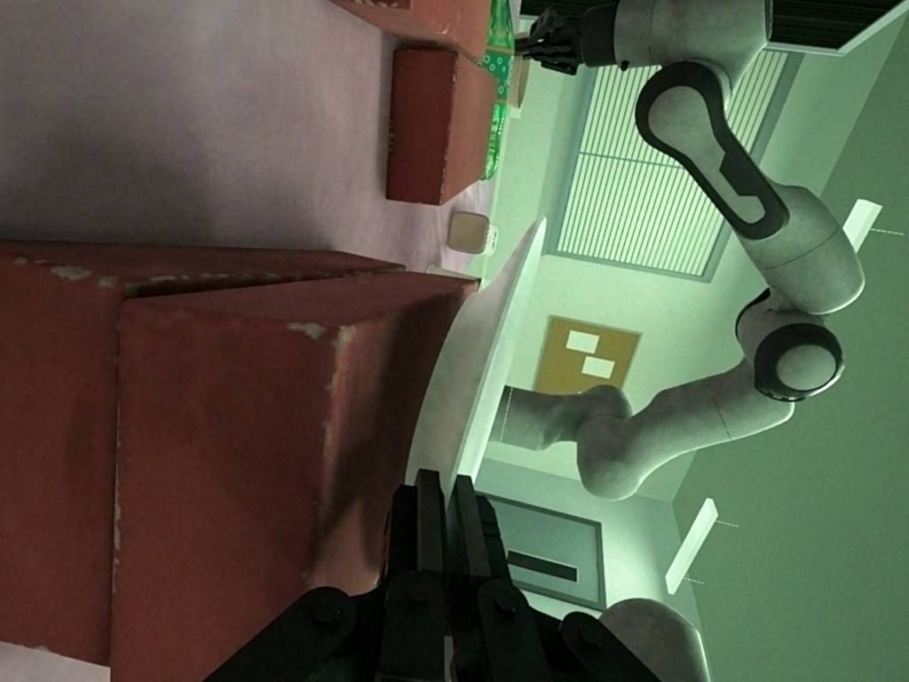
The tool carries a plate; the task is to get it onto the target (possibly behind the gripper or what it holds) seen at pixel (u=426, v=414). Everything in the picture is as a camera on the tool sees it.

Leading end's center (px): (445, 394)
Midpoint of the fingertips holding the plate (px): (437, 511)
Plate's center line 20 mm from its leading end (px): (486, 408)
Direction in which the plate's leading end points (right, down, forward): [-0.95, -0.28, 0.16]
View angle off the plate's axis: 82°
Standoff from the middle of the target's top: 0.0083 m
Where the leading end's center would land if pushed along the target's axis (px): (428, 390)
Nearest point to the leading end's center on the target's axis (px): (442, 418)
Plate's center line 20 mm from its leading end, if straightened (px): (487, 404)

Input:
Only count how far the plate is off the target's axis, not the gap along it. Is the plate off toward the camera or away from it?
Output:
toward

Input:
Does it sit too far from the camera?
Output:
No.

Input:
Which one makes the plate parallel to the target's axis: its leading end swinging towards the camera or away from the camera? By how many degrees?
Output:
Towards, 1°

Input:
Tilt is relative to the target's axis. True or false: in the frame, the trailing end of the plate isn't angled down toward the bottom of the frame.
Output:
False

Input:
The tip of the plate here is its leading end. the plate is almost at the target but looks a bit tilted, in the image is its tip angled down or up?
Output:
its tip is angled up.

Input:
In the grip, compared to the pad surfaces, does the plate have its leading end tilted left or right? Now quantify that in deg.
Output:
Left, 70°
